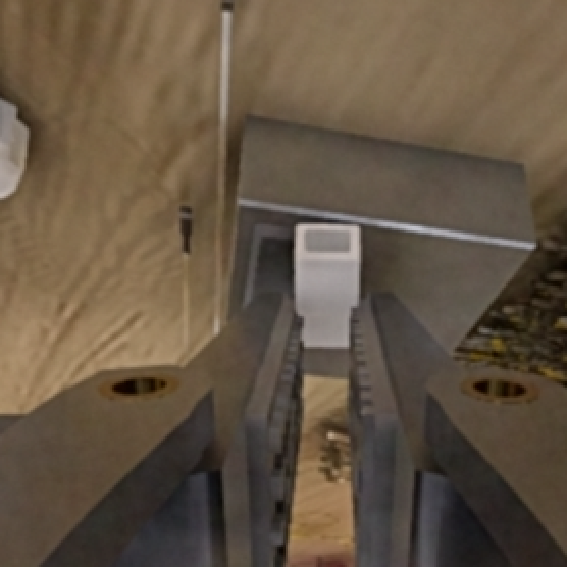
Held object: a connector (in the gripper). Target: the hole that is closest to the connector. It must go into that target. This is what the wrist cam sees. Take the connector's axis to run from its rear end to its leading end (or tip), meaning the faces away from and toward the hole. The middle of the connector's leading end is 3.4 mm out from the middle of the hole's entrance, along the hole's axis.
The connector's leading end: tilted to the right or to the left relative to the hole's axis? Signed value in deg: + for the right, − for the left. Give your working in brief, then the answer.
Leading end at [327, 275]
10 mm back along its center line: [326, 324]
If it were straight, that would be at [326, 324]
The difference has a component of 0.2 px to the left
At about 5.92 px/mm, that's 0.2 / 5.92 = 0.0 mm
Its rear end leans asin(0.0 / 10) = 0° that way
So: 0
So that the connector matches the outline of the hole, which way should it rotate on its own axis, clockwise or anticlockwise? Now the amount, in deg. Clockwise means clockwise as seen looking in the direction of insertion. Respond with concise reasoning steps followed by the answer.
Across its leading end, its midline runs from [299, 275] to [355, 276]
Matched to the hole, that would run from [299, 272] to [354, 279]
So it's rolled about 11° anticlockwise
So: 11° clockwise
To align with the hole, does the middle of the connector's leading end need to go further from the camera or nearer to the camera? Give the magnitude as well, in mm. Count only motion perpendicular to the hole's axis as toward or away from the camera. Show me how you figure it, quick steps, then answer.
Leading end at [327, 275], hole at [289, 292]
Gap along the axis ≈ 3.4 mm
Pushed straight in, it lands at [327, 260]
Its miss has a component of 34.3 px nearer to the camera
Scale that way ≈ 3.26 px/mm
Offset = 34.3 / 3.26 = 10.5 mm
So: 10.5 mm further
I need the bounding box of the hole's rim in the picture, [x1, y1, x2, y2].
[245, 235, 343, 337]
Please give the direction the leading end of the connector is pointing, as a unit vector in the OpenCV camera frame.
[0.01, -0.91, 0.41]
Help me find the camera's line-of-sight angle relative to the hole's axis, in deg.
55
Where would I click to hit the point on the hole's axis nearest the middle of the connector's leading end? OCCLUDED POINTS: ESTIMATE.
[288, 308]
